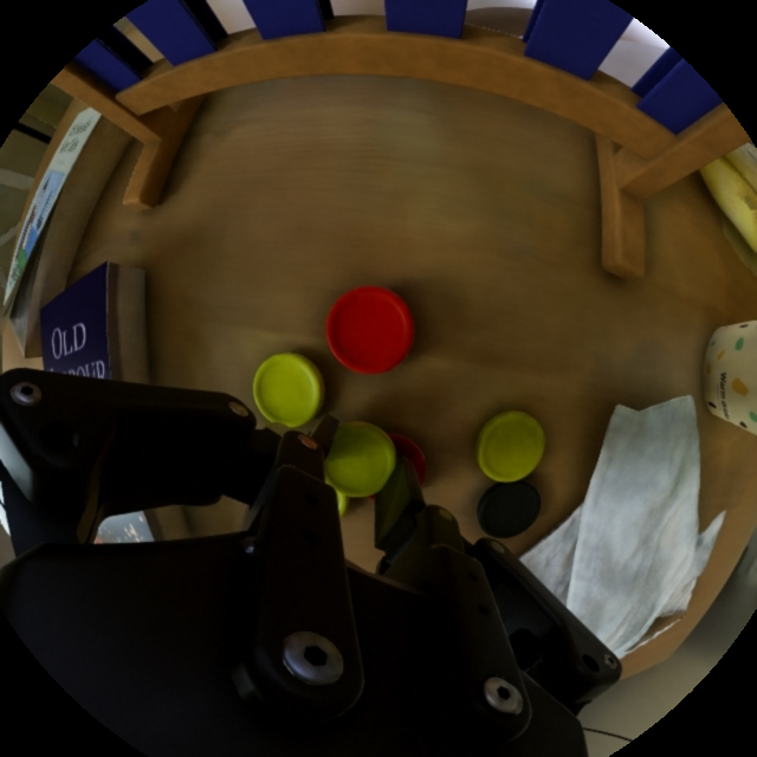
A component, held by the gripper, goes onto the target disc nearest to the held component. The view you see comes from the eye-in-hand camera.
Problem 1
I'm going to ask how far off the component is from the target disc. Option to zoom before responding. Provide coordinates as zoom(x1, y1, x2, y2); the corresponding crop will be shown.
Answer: zoom(240, 310, 480, 550)
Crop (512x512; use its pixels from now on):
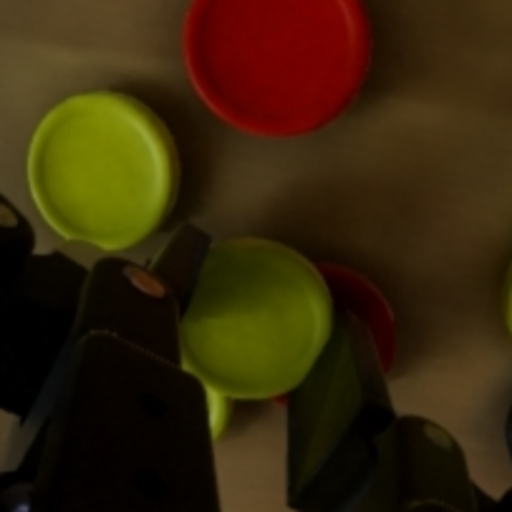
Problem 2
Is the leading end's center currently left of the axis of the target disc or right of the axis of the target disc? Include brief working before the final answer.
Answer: Leading end at (250, 315), target disc at (316, 345)
Gap along the axis ≈ 2.5 mm
Pushed straight on, it lands at (251, 311)
Its miss has a component of 70.5 px left
Scale that way ≈ 5.09 px/mm
Offset = 70.5 / 5.09 = 13.9 mm
=> Left
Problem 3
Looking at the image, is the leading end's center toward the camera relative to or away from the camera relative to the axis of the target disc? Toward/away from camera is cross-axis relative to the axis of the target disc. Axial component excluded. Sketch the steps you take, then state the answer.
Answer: Leading end at (250, 315), target disc at (316, 345)
Gap along the axis ≈ 2.5 mm
Pushed straight on, it lands at (251, 311)
Its miss has a component of 18.9 px toward the camera
Scale that way ≈ 4.63 px/mm
Offset = 18.9 / 4.63 = 4.1 mm
=> Toward
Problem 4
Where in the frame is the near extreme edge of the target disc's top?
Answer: (334, 271)
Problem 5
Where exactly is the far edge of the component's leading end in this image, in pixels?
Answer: (234, 386)
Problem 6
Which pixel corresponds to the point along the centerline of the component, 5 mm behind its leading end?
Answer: (249, 325)
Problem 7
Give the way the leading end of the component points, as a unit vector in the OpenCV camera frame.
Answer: [-0.04, -0.13, 0.99]
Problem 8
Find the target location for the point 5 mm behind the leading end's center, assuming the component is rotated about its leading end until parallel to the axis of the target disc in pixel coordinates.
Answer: (246, 325)
